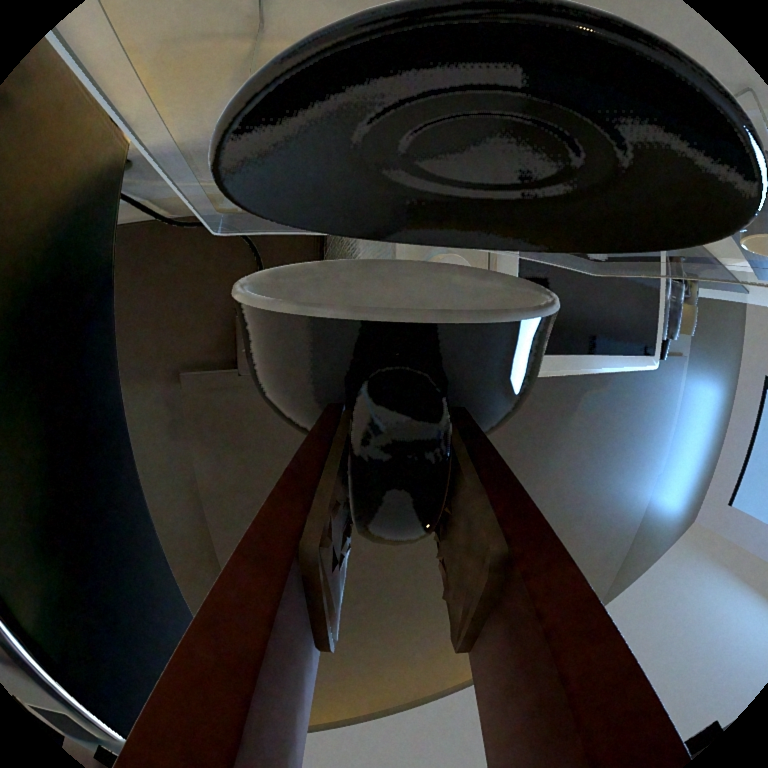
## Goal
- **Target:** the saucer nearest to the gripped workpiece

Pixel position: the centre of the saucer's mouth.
[490, 208]

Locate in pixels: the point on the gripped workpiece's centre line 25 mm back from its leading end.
[394, 340]

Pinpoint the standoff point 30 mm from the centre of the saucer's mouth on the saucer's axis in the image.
[489, 306]

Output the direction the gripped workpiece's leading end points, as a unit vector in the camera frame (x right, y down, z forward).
[0.03, -0.90, -0.43]

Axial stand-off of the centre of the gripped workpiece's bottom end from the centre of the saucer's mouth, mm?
19.4 mm

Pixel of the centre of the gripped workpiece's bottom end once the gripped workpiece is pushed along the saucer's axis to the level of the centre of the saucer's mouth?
[398, 214]

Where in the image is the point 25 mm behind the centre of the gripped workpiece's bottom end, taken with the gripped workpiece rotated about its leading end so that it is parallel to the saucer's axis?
[394, 344]

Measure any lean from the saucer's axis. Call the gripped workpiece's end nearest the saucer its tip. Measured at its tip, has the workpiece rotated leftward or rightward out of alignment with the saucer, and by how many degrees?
Rightward, 2°

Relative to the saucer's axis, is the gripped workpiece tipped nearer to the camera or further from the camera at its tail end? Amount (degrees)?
12 deg further

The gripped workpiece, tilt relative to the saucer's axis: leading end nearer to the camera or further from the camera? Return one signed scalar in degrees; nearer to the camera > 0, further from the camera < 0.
12

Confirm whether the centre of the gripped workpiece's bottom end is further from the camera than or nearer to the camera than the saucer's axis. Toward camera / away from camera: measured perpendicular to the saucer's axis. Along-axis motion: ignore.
Further

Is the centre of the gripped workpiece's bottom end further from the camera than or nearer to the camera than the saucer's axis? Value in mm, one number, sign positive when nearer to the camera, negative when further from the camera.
-11.7

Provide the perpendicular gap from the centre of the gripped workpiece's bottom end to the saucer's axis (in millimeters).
31.6
